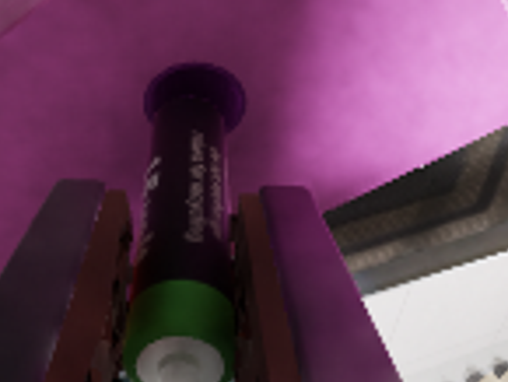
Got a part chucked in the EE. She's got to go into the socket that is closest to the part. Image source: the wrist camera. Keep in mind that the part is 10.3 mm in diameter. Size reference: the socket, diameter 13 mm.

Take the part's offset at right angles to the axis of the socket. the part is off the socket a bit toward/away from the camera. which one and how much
away, 2 mm

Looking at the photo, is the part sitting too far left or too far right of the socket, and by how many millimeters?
Too far left, 1 mm

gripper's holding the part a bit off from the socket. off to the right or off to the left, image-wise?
to the left

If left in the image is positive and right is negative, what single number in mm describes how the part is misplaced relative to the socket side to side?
+1 mm

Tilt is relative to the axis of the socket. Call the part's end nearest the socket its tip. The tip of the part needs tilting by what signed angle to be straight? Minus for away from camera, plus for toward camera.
+11°

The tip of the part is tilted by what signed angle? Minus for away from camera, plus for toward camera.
-11°
